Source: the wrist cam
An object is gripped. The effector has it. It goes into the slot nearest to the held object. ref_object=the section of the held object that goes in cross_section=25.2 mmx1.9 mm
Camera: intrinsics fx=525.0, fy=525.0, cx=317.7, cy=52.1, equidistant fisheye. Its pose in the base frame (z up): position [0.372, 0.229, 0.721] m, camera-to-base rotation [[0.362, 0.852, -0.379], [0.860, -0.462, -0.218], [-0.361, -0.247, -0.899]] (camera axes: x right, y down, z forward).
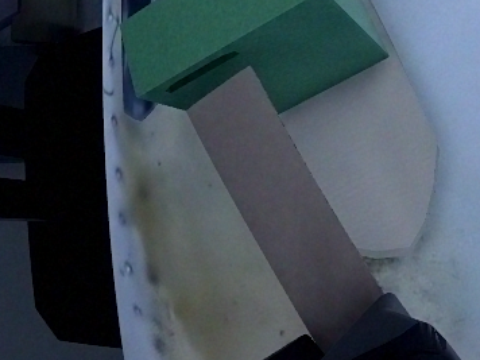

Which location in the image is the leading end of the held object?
[217, 88]
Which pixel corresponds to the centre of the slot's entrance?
[199, 72]
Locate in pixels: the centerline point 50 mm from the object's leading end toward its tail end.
[299, 238]
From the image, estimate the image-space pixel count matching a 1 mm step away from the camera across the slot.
1.3
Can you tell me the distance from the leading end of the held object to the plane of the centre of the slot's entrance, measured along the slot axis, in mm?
9.8 mm
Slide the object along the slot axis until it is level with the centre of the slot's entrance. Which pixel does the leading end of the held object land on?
[208, 60]
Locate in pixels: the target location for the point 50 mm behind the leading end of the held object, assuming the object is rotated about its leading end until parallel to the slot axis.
[274, 249]
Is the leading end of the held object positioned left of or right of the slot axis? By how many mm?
right, 3.5 mm
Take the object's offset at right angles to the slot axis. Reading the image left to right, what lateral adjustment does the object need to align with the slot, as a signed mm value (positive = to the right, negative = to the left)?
-3.5 mm
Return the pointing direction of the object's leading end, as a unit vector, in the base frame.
[-0.99, -0.12, 0.11]
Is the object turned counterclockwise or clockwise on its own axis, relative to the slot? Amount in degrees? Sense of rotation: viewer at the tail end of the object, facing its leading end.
clockwise, 1.0 degrees
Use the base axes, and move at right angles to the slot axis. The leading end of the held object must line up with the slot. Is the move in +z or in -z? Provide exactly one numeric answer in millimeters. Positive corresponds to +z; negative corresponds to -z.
-3.9
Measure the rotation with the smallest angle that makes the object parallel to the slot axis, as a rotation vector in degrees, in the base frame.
[0, -6, -7]
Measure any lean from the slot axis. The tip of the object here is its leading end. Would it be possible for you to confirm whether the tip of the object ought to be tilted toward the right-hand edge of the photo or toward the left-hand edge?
It ought to be tilted toward the right-hand edge.
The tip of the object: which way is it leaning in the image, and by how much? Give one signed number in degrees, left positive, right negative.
9.0°
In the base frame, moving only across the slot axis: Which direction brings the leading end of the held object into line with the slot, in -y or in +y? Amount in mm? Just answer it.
-y, 5.9 mm
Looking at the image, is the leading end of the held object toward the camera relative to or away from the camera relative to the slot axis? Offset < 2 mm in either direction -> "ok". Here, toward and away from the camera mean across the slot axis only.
toward
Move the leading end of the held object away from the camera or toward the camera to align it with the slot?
away
